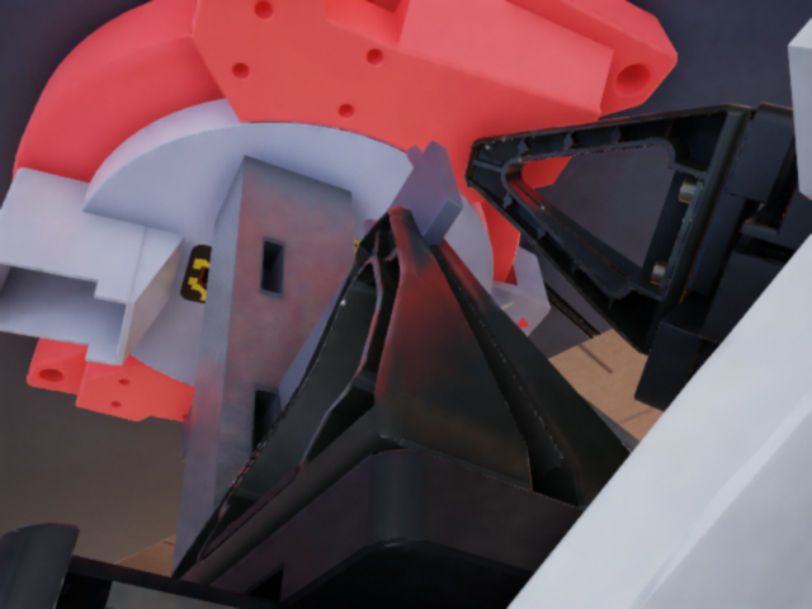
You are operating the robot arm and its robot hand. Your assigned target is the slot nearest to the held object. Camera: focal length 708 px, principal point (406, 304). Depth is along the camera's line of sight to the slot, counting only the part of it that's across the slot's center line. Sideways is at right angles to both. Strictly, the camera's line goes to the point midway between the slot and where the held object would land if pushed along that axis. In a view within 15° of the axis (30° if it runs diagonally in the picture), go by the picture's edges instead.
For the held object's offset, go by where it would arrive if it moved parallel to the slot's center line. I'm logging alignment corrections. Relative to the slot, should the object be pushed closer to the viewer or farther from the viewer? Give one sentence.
It should be pushed closer to the viewer.
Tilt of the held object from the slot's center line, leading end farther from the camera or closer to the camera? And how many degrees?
closer, 22°
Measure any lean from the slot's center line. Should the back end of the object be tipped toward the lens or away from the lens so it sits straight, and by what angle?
Toward the lens, 22°
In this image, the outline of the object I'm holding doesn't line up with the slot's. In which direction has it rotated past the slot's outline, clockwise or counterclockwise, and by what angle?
Clockwise, 4°.
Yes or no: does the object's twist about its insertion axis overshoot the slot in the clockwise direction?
Yes
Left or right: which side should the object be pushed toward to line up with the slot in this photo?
left
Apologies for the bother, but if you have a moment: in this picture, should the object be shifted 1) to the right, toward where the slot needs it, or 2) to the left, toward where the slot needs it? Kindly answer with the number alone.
2
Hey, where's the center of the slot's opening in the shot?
(265, 424)
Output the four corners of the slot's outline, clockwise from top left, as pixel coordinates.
(255, 389), (278, 393), (275, 462), (251, 458)
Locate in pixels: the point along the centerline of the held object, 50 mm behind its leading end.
(405, 225)
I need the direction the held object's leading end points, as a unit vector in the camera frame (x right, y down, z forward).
[-0.53, 0.78, 0.33]
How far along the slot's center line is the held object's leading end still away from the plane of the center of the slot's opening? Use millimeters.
4.8 mm
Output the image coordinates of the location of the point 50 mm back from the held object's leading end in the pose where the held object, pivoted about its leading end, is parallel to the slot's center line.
(389, 270)
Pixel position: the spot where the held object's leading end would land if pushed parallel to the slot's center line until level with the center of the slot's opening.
(279, 418)
